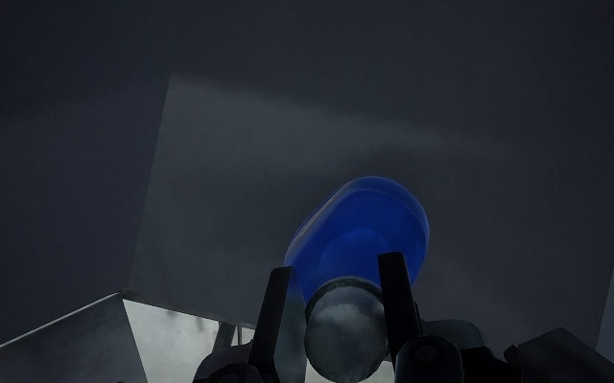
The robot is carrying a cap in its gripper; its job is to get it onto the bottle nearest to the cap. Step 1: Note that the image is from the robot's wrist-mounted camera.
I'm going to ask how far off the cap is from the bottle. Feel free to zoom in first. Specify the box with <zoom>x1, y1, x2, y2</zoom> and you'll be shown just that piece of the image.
<zoom>230, 203, 410, 383</zoom>
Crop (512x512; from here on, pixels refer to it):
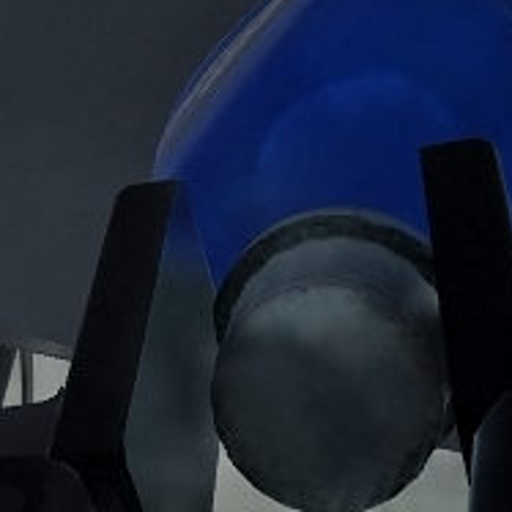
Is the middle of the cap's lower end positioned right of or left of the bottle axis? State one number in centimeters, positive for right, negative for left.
0.0
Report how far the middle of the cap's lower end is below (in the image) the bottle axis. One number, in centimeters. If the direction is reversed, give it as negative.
0.7
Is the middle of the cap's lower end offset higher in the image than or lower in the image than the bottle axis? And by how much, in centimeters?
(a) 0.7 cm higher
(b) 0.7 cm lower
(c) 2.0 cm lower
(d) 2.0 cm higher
b
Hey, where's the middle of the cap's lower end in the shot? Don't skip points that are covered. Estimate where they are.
(345, 333)
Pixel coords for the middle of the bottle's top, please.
(343, 222)
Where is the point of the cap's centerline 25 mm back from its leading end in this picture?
(325, 402)
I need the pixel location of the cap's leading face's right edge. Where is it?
(476, 337)
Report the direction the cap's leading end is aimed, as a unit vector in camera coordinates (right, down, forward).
[0.14, 0.00, 0.99]
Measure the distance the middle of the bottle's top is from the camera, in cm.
18.0 cm
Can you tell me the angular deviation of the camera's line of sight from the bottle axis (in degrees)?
10°
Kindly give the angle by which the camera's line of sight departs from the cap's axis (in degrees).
14°
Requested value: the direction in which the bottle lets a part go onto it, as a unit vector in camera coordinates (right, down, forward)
[0.08, -0.01, 1.00]
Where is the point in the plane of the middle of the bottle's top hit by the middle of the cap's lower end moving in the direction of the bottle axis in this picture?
(345, 286)
